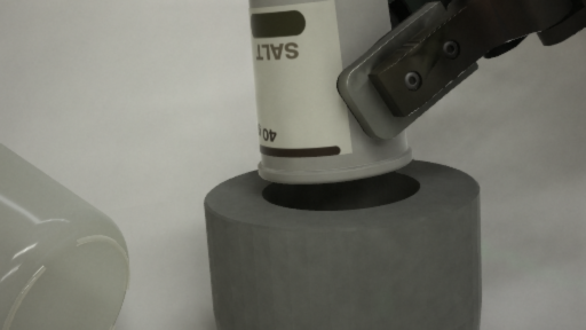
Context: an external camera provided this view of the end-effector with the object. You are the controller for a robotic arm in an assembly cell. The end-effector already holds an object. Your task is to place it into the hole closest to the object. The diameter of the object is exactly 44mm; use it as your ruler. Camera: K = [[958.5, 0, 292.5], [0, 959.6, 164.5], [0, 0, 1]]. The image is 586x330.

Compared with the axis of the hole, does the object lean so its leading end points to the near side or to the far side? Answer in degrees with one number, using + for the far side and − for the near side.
-3
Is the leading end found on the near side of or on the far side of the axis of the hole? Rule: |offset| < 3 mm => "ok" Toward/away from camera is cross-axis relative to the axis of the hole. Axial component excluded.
ok
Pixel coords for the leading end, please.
[335, 167]
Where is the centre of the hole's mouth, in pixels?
[340, 188]
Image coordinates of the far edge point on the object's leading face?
[335, 153]
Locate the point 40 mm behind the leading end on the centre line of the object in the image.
[321, 26]
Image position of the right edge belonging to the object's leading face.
[413, 160]
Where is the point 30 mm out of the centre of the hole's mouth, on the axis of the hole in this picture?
[335, 84]
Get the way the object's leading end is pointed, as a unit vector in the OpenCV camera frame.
[0.11, 0.98, 0.18]
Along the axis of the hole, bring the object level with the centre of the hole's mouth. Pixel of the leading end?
[336, 188]
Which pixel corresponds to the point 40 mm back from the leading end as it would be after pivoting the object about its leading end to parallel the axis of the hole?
[327, 26]
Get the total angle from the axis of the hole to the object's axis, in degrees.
4 degrees
